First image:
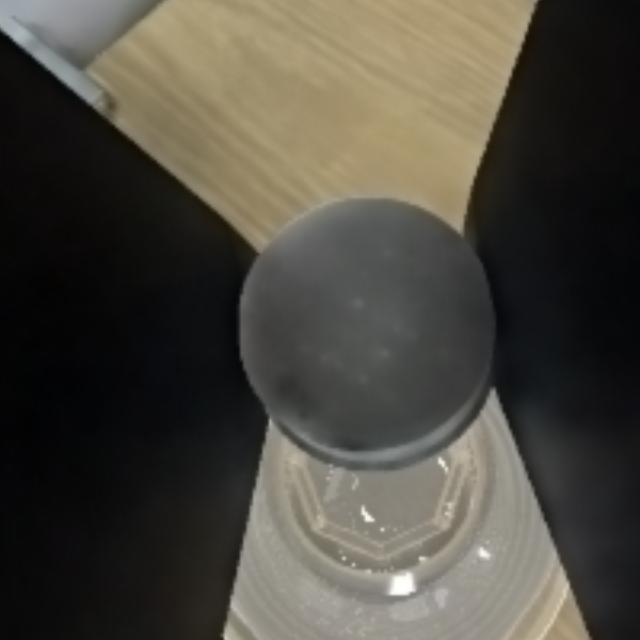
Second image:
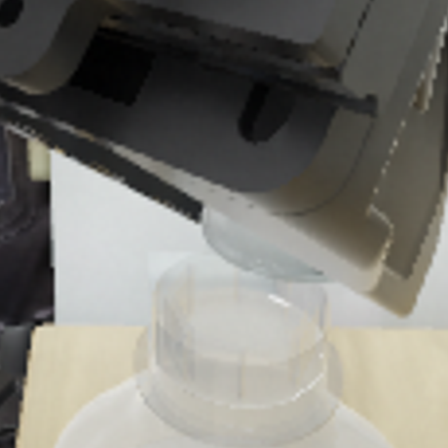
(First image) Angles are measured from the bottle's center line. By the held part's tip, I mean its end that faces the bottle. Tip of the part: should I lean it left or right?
Left.
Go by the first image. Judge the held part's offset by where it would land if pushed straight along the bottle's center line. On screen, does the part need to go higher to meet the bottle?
No
